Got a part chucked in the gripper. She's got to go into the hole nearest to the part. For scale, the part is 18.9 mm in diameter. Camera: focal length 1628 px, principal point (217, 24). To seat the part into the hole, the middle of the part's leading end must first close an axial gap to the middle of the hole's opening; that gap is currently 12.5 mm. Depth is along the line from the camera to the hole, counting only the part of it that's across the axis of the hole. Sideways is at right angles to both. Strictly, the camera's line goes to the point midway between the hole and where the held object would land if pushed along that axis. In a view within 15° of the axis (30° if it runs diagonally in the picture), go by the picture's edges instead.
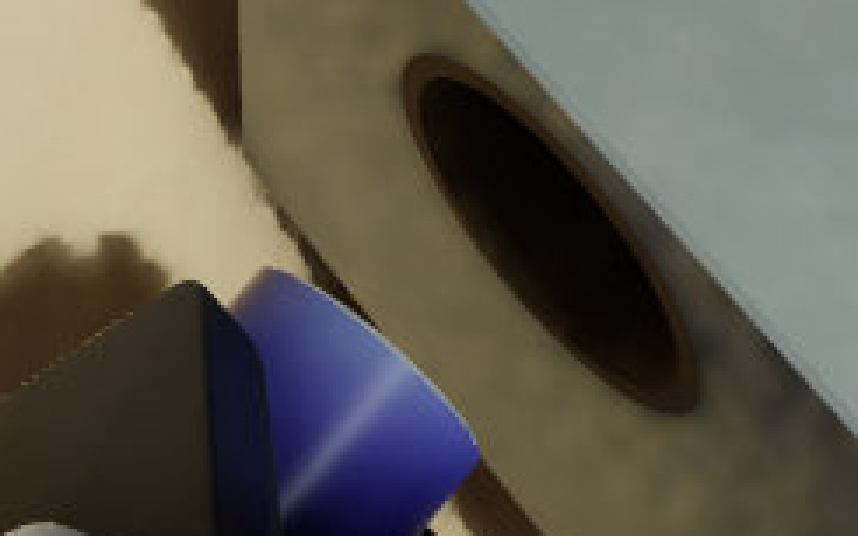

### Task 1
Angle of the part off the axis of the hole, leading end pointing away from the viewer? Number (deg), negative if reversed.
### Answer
0.8
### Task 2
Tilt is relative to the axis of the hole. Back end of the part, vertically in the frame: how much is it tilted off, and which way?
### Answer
12.0°, down
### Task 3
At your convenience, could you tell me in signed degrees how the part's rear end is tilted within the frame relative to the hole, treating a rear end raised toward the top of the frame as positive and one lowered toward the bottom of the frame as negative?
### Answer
-12.0°
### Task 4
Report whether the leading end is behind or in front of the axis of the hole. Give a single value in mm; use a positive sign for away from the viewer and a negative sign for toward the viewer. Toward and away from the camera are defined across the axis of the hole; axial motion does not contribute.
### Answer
6.6
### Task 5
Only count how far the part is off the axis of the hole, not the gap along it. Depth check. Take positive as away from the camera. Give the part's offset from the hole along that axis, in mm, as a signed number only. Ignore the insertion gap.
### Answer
+6.6
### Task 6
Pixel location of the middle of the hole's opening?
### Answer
(540, 234)
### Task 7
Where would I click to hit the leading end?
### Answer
(369, 359)
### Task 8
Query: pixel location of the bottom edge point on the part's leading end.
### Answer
(480, 457)
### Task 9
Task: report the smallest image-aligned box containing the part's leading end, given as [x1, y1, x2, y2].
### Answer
[262, 261, 484, 457]
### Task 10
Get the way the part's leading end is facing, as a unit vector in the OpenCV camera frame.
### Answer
[0.66, -0.70, 0.28]
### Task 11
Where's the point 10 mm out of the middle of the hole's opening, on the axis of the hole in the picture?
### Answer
(419, 327)
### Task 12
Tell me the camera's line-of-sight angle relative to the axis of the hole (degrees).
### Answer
72.4°
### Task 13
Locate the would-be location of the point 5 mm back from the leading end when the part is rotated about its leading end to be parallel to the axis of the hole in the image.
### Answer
(310, 405)
